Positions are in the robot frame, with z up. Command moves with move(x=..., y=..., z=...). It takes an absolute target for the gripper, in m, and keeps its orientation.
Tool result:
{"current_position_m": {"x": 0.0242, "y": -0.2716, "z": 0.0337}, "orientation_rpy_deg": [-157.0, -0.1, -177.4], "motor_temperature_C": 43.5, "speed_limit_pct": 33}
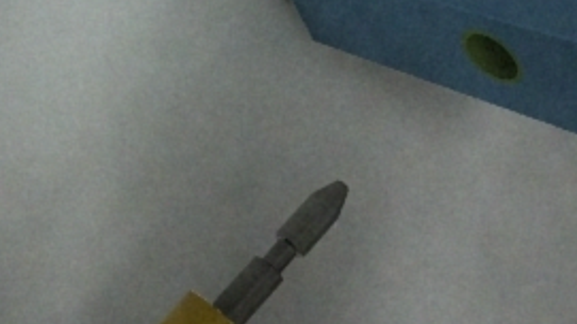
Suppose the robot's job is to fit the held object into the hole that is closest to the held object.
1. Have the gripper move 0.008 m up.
move(x=0.0242, y=-0.2716, z=0.0417)
